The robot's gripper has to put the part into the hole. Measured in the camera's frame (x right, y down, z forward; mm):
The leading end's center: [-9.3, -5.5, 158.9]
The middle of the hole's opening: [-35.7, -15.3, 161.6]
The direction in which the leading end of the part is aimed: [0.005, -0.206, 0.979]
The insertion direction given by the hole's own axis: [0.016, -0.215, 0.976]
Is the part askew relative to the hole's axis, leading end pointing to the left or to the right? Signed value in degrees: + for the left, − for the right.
1
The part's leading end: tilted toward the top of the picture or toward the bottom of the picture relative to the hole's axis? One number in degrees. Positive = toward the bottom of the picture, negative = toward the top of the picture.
1
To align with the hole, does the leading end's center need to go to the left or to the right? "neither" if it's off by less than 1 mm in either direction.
left
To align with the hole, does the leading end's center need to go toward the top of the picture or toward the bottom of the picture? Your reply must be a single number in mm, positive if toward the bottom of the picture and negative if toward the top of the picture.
-9.0
